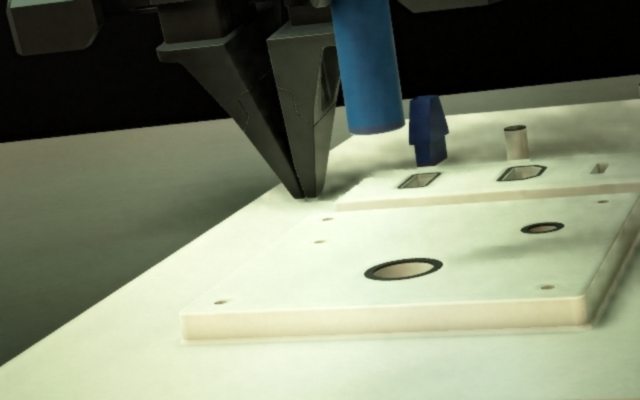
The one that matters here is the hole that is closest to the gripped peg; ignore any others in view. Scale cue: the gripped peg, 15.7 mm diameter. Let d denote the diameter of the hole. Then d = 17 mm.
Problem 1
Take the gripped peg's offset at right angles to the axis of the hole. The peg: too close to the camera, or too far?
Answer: Too far
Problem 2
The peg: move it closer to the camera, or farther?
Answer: Closer
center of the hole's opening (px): (403, 269)
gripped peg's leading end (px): (377, 129)
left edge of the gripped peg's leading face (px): (349, 133)
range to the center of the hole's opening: 42.7 cm
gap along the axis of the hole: 39 mm
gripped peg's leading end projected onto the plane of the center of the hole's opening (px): (396, 266)
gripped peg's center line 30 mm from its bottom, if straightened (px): (362, 21)
